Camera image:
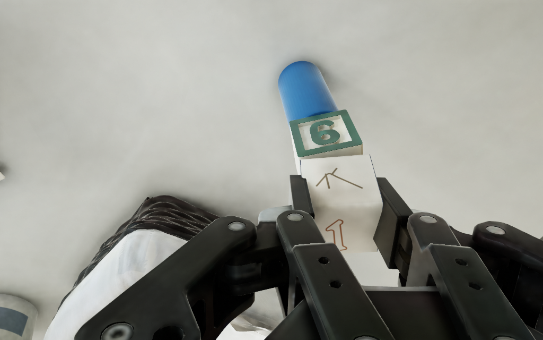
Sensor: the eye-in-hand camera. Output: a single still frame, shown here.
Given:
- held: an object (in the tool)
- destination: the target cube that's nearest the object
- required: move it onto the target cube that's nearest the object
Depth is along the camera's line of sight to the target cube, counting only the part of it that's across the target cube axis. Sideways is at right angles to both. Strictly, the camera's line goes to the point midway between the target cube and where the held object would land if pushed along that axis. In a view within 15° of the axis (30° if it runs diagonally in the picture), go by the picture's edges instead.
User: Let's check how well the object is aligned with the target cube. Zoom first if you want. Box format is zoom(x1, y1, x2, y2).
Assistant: zoom(260, 110, 430, 280)
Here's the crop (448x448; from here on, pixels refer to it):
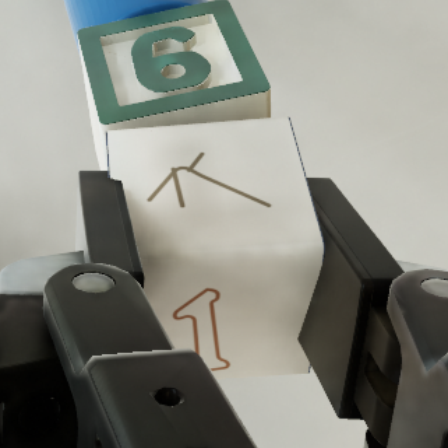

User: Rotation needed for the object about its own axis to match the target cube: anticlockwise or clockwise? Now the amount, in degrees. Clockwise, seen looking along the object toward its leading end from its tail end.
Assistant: 4° anticlockwise

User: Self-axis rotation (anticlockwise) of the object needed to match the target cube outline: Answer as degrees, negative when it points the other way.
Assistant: +4

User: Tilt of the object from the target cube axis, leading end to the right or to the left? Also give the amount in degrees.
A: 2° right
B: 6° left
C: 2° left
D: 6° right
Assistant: D

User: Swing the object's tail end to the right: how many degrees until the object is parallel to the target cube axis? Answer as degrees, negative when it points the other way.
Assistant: +6

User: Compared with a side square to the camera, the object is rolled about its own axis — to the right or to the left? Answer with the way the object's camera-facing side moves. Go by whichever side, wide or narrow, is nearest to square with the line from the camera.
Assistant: right

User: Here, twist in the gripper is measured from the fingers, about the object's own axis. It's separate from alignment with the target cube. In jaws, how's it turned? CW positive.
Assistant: -7°

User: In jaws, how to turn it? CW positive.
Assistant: +7°

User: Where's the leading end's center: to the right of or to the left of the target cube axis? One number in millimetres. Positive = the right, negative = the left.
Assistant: -0.2

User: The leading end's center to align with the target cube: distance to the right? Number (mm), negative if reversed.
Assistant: +0.2

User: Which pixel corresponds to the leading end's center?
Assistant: (196, 187)

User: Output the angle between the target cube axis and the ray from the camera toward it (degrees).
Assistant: 44

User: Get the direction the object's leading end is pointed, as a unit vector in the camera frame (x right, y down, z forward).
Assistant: [0.00, -0.65, 0.76]

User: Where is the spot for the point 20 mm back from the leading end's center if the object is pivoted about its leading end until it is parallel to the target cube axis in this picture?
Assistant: (225, 270)

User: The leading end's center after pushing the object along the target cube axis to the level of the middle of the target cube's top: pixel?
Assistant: (191, 174)

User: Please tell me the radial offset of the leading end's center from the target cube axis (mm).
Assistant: 0.2
